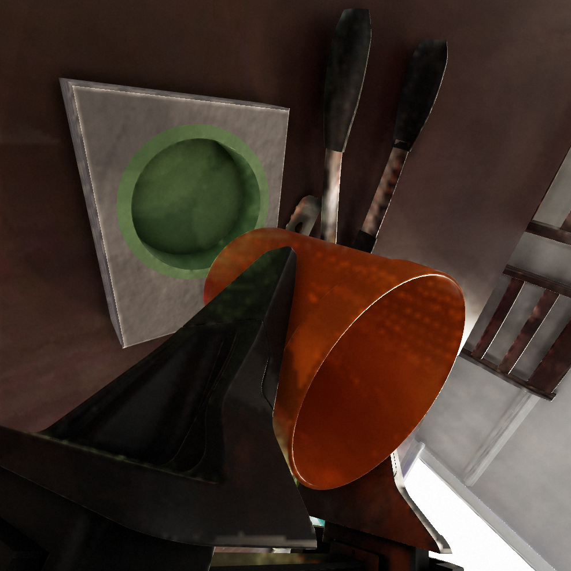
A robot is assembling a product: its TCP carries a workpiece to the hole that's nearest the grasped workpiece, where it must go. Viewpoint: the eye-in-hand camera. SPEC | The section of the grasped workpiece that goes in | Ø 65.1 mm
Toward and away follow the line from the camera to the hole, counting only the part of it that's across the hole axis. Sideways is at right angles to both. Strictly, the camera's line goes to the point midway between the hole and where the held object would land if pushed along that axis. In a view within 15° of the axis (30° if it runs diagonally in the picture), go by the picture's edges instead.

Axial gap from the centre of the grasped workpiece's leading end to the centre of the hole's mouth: 42.5 mm
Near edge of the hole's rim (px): x=148, y=161
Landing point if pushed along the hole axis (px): x=223, y=252

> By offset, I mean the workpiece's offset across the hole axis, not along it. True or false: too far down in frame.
True
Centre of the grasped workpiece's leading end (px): x=261, y=286
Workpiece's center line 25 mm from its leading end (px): x=288, y=307
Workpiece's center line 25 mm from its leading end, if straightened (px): x=290, y=312
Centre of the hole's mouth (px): x=203, y=210

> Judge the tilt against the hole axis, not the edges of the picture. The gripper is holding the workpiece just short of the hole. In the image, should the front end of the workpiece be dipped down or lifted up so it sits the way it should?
up

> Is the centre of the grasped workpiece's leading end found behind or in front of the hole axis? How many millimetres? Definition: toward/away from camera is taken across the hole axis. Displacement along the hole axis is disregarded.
27.0 mm behind

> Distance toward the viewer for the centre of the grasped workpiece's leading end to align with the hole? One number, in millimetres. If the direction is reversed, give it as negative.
27.0
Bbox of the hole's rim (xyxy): [131, 138, 260, 269]

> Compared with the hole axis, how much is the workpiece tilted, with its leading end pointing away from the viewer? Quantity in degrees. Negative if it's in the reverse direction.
8

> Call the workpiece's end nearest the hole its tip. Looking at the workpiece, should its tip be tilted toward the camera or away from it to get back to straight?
toward
